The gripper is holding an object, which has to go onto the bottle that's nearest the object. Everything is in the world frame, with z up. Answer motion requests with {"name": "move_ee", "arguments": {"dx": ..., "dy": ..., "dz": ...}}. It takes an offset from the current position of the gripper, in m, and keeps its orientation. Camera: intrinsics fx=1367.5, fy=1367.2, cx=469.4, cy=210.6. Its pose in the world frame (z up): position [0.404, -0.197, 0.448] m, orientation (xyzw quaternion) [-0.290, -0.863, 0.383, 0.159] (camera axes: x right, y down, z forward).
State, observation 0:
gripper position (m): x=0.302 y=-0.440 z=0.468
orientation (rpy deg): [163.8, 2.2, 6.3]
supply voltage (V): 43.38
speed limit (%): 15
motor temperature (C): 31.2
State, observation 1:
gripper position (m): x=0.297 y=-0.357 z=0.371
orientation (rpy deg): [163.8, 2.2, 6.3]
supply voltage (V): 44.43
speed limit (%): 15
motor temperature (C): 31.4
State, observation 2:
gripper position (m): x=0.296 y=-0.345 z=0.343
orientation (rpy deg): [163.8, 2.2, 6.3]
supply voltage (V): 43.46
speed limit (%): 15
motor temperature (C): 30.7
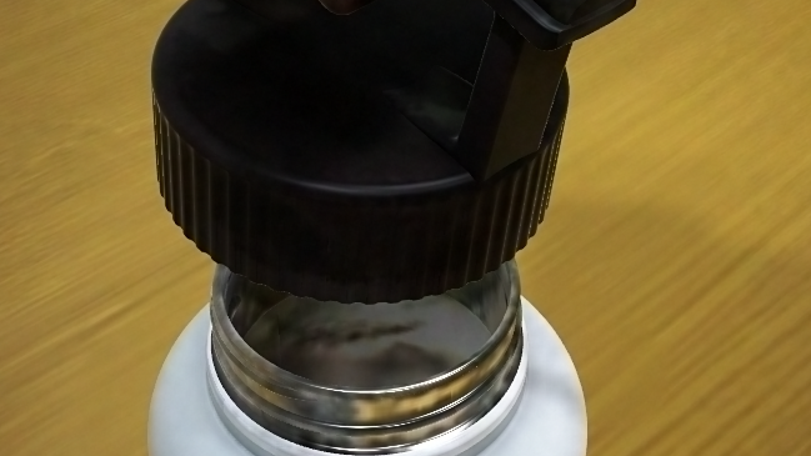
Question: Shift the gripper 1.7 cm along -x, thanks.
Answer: {"name": "move_ee", "arguments": {"dx": -0.017, "dy": 0.000, "dz": 0.000}}
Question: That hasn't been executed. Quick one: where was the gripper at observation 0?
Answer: x=0.302 y=-0.440 z=0.468
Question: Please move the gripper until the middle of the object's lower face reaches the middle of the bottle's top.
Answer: {"name": "move_ee", "arguments": {"dx": -0.003, "dy": -0.001, "dz": -0.029}}
